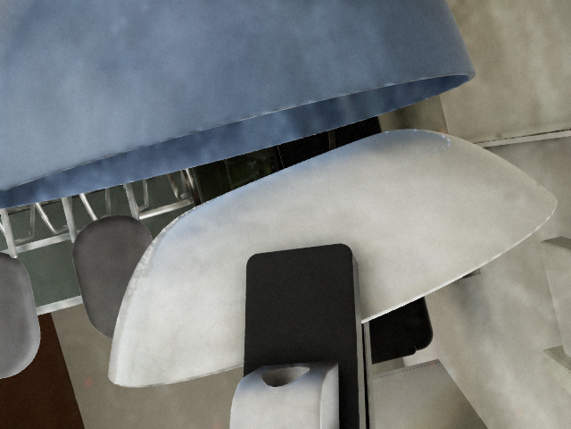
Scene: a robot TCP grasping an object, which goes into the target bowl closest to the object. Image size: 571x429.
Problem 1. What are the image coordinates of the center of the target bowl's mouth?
(226, 146)

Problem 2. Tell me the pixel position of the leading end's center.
(283, 172)

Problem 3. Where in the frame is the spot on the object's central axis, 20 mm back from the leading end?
(308, 233)

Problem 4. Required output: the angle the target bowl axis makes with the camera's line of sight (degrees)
87°

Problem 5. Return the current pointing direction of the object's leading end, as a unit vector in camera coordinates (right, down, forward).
[-0.37, -0.93, -0.04]

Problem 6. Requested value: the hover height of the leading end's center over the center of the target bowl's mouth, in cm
1.34 cm

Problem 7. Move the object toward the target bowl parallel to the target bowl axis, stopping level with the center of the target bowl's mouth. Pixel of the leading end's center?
(272, 128)

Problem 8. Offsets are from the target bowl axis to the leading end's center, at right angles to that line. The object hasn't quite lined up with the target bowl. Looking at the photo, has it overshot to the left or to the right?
It has overshot to the right.

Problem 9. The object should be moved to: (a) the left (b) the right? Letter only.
a

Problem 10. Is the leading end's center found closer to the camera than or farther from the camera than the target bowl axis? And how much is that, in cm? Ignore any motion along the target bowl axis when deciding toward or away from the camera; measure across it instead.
Hard to tell from this view: probably between 4.20 cm closer and 2.10 cm closer. I'd look again from closer, or from another side.

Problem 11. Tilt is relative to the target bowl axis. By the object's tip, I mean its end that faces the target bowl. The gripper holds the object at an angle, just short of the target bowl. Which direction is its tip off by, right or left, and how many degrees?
Left, 7 degrees

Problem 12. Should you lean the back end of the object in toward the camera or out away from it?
away
